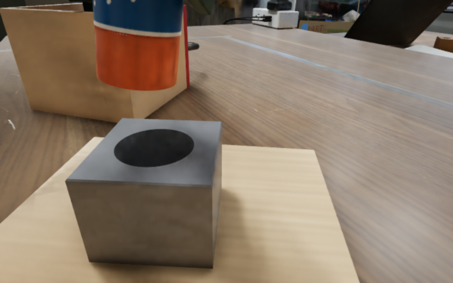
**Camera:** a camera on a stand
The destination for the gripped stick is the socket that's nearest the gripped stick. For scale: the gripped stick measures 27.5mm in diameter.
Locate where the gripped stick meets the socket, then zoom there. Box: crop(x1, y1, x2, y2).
crop(10, 0, 270, 260)
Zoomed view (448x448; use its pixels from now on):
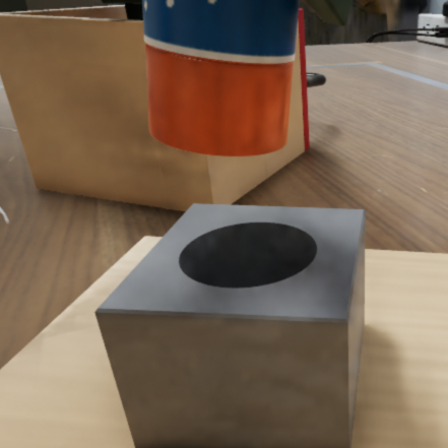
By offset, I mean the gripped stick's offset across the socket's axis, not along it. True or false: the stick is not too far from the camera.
False
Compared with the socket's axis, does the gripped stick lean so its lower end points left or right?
left
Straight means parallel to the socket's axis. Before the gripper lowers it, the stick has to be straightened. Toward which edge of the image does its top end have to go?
Left
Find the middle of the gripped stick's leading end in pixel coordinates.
(220, 135)
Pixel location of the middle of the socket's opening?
(249, 251)
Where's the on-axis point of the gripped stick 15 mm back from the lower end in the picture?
(222, 60)
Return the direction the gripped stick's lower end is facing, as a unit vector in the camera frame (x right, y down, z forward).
[-0.15, 0.88, 0.44]
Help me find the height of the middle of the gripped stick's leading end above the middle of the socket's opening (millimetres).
26.2 mm
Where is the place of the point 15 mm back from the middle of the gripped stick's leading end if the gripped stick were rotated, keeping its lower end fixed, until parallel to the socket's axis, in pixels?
(211, 59)
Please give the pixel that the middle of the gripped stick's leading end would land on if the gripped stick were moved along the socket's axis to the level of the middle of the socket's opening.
(235, 246)
